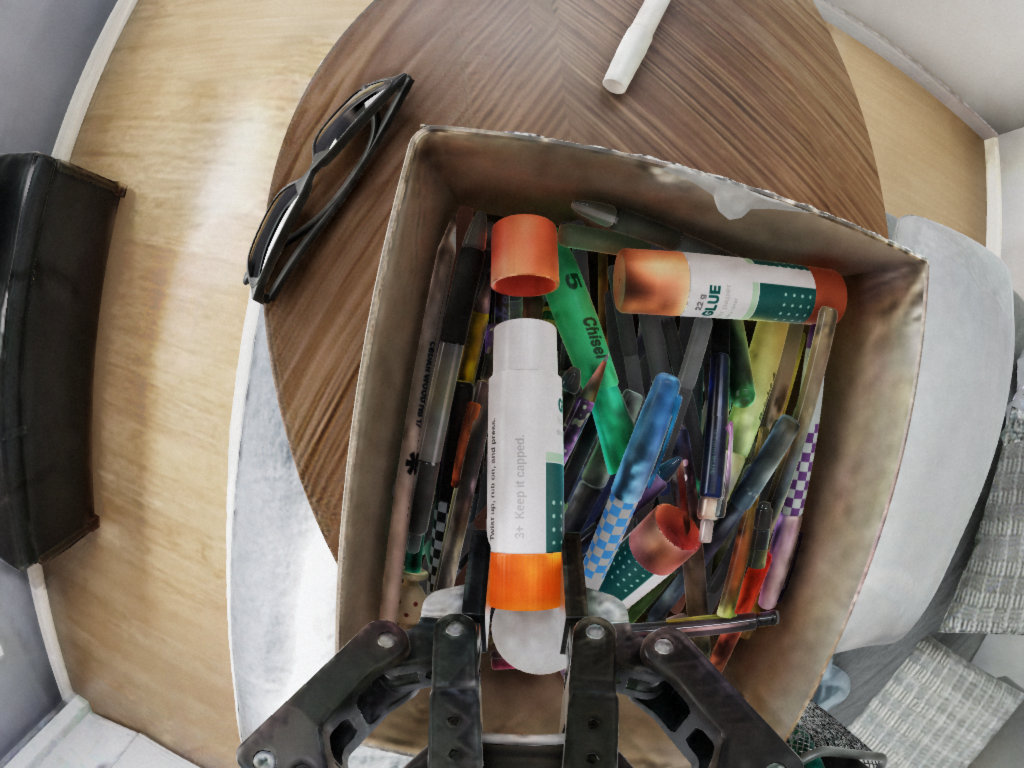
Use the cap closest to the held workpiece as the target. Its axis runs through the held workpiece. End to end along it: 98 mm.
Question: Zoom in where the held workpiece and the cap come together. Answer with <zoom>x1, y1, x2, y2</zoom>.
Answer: <zoom>350, 260, 740, 650</zoom>
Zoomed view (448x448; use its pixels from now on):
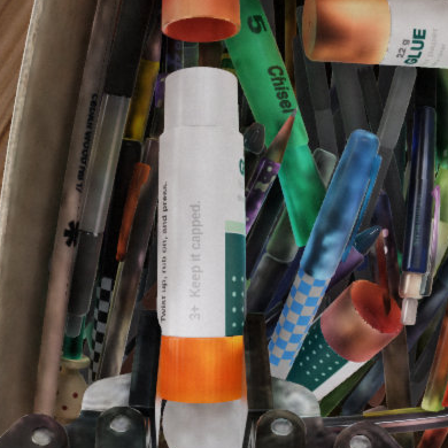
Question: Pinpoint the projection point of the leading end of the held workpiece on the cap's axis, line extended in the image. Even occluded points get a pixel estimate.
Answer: (201, 81)
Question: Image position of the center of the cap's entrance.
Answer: (201, 30)
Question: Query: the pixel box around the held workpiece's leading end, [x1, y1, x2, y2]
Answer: [165, 66, 237, 94]
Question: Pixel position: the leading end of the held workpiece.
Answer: (201, 81)
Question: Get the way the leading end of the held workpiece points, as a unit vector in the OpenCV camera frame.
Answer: [0.00, -0.96, 0.28]
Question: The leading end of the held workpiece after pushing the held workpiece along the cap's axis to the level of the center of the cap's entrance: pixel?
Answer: (200, 29)
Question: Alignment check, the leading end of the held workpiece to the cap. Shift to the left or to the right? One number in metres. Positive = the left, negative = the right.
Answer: -0.0002
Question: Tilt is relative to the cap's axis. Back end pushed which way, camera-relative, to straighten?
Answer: Away from the camera.
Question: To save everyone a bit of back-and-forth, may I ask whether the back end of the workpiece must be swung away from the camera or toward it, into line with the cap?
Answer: Away
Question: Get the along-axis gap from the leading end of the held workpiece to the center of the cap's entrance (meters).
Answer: 0.0179
